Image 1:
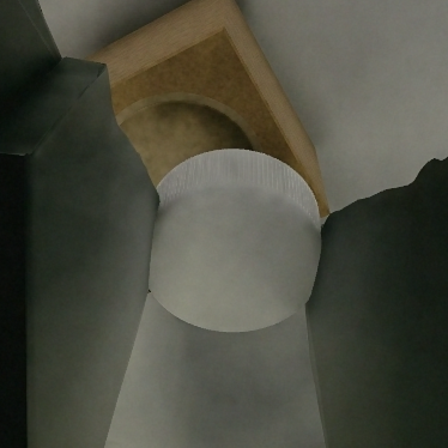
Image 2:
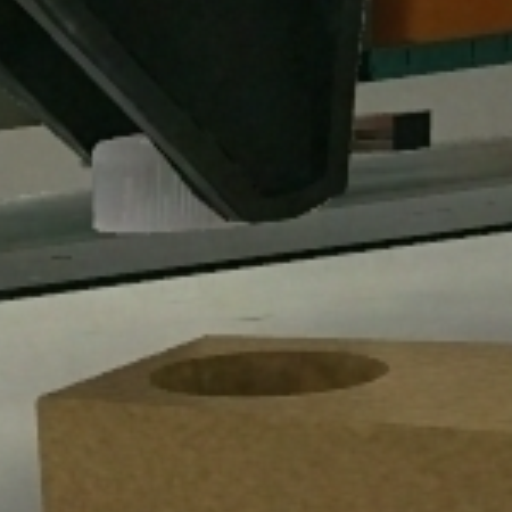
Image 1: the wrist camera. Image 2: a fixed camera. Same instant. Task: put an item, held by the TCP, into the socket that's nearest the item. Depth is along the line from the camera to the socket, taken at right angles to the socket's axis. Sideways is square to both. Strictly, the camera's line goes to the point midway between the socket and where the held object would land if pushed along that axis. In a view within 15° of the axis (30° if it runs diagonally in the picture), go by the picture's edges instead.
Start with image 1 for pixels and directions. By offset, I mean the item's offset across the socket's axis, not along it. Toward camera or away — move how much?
2 mm away from the camera.
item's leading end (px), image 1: (233, 223)
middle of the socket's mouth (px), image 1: (181, 169)
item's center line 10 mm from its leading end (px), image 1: (232, 261)
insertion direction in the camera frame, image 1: [-0.02, -0.50, 0.87]
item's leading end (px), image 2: (203, 217)
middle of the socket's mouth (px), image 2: (263, 372)
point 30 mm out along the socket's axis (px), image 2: (260, 135)
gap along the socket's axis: 20 mm
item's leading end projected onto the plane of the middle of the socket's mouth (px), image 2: (207, 363)
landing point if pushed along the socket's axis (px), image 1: (232, 162)
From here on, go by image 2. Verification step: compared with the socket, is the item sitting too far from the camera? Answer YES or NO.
YES
